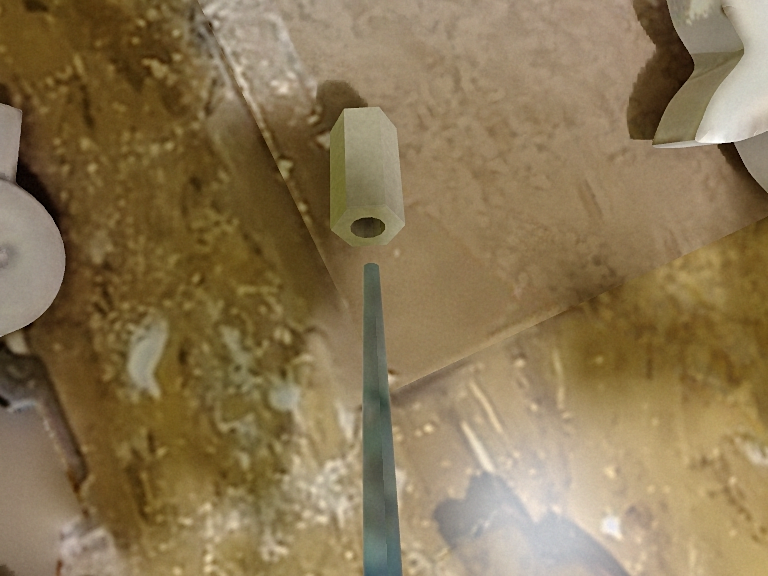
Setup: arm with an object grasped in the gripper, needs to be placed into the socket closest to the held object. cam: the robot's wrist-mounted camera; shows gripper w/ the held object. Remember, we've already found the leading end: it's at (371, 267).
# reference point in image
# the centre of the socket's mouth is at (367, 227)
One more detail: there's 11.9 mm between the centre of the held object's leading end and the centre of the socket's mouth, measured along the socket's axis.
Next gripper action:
Swing the object's back end 2° further from the camera, pivoting on its leading end. Move the object 2.0 mm further from the camera. Then guide it straight in.
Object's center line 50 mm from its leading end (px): (381, 518)
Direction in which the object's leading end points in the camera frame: [-0.05, -0.85, 0.52]
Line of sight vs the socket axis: 54°
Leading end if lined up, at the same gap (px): (369, 272)
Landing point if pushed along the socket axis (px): (368, 222)
